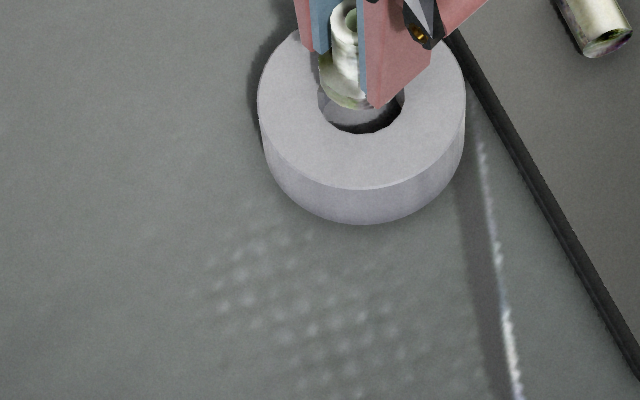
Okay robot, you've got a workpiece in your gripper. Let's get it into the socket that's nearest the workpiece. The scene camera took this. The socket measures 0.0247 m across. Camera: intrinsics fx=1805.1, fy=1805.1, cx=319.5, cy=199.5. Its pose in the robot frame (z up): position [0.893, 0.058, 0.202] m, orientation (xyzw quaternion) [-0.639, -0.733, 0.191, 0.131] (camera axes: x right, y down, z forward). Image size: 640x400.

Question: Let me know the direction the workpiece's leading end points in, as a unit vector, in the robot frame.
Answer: [0.01, -0.01, -1.00]

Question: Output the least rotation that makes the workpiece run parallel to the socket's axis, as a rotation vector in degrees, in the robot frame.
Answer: [0, 0, 0]

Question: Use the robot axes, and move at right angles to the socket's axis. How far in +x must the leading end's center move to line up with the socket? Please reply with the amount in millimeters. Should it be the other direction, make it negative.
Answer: 2.2

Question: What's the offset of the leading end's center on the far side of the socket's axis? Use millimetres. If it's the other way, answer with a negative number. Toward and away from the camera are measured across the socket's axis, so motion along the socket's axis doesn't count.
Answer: 2.1

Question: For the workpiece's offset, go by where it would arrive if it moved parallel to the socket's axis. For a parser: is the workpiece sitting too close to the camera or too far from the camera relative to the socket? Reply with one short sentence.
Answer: It is too far from the camera.

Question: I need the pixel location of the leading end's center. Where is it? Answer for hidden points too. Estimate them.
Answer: (361, 73)

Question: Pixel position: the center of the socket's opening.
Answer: (361, 95)

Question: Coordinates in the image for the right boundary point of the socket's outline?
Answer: (405, 92)

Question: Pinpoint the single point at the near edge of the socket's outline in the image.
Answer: (363, 134)

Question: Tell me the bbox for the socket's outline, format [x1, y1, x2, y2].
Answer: [316, 57, 405, 134]

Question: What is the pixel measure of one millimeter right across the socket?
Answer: 3.5

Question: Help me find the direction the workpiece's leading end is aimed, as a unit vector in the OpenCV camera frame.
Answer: [0.04, 0.45, 0.89]

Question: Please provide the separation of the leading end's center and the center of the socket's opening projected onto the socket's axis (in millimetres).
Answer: 8.9

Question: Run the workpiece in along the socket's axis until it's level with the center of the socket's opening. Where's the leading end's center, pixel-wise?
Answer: (362, 89)
